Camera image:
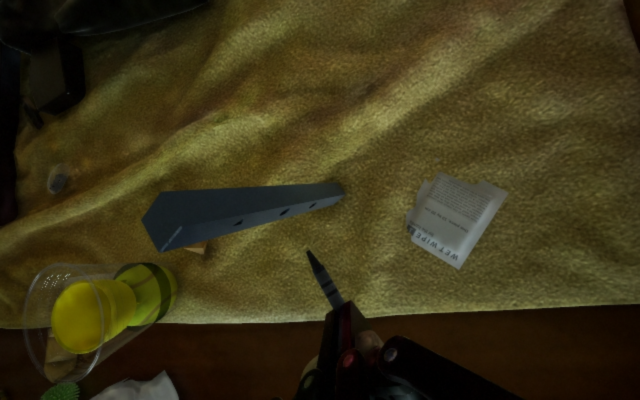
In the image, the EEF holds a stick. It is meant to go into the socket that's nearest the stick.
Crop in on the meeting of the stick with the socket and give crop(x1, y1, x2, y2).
crop(230, 190, 340, 300)
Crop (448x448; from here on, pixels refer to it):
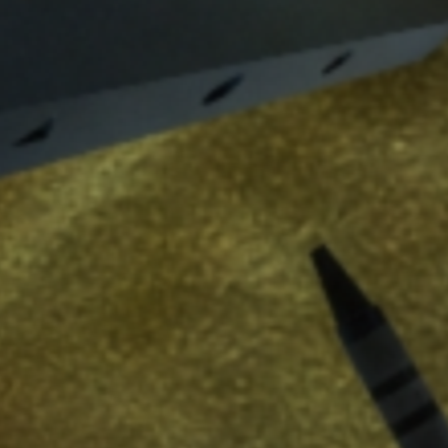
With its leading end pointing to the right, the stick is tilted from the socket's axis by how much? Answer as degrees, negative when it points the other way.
5
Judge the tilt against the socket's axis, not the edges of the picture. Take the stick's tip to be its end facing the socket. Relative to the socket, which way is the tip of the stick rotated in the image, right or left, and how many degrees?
Right, 5 degrees
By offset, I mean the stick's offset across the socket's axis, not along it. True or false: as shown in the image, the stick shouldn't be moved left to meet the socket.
True
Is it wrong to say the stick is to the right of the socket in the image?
Yes
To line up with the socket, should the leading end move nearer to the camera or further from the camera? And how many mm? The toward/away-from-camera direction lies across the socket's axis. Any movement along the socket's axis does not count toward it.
Can't tell exactly from this view: probably between 7.0 mm nearer and 5.0 mm further. I'd look again from closer, or from another side.
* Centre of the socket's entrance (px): (222, 90)
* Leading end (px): (315, 246)
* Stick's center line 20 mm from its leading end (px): (384, 366)
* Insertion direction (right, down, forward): [-0.58, -0.79, 0.20]
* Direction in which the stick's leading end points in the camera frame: [-0.51, -0.82, 0.26]
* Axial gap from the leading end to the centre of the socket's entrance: 27.8 mm
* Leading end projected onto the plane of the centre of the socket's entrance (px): (213, 99)
